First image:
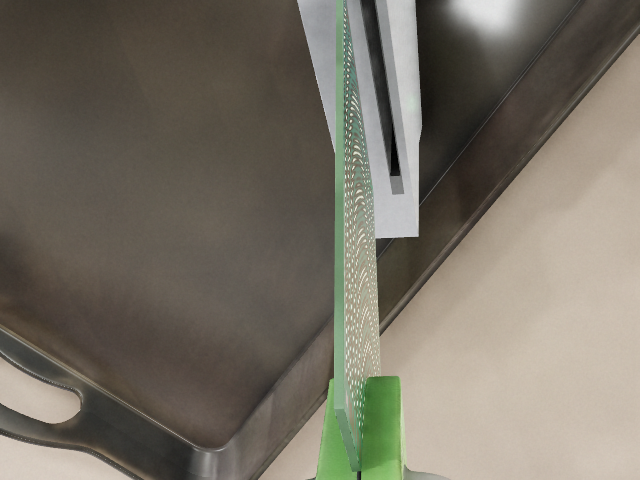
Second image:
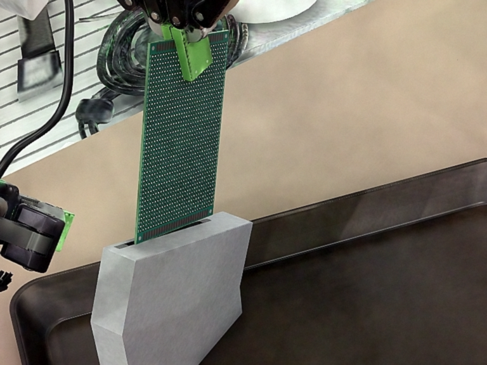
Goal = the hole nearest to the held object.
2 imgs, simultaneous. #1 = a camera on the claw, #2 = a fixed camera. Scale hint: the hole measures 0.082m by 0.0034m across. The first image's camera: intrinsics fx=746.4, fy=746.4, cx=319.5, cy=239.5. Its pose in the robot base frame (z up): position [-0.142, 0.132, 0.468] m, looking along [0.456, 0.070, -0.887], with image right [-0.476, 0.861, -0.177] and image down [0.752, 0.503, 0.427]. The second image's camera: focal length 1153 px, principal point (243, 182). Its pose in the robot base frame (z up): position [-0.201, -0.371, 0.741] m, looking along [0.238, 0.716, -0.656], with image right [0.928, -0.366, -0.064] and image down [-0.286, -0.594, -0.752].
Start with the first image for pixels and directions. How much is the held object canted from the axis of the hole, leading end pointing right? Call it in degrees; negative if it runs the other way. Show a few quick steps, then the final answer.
Leading end at (357, 97)
50 mm back along its center line: (360, 226)
If it were straight, that would be at (347, 236)
The difference has a component of 12.4 px right
At about 4.0 px/mm, that's 12.4 / 4.0 = 3.1 mm
Its tail end leans asin(3.1 / 50) = 4° that way, so its leading end points left
=> -4
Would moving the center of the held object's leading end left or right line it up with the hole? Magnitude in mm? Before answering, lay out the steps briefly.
Leading end at (357, 97), hole at (381, 85)
Gap along the axis ≈ 5.0 mm
Pushed straight in, it lands at (358, 85)
Its miss has a component of 22.9 px left
Scale that way ≈ 3.4 px/mm
Offset = 22.9 / 3.4 = 6.7 mm
=> Right, 6.7 mm
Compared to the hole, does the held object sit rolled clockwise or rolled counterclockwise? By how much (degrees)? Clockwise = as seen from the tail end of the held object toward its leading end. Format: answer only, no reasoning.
Clockwise, 2°
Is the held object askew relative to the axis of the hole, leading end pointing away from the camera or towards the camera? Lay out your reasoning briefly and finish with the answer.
Leading end at (357, 97)
50 mm back along its center line: (360, 226)
If it were straight, that would be at (347, 236)
The difference has a component of 9.7 px towards the camera
At about 2.35 px/mm, that's 9.7 / 2.35 = 4.1 mm
Its tail end leans asin(4.1 / 50) = 5° that way, so its leading end points away from the camera
=> Away
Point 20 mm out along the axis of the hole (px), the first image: (378, 135)
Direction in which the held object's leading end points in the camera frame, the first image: [0.02, -0.76, 0.64]
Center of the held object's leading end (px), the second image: (175, 228)
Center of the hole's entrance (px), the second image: (165, 232)
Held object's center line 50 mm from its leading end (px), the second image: (181, 151)
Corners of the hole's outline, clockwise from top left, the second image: (124, 243), (199, 221), (203, 222), (128, 245)
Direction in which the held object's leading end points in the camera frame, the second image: [-0.09, 0.95, 0.29]
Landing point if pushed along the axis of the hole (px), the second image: (173, 236)
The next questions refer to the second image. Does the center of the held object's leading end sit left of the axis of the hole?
No
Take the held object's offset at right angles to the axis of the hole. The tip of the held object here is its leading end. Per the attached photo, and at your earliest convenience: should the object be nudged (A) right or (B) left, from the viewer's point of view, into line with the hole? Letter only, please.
B
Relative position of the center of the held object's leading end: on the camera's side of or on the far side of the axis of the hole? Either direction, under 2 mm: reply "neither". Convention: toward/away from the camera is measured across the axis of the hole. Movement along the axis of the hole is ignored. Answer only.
Camera's side
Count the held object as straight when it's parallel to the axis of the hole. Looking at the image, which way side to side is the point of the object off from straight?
Right
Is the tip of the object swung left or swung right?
It's swung right.
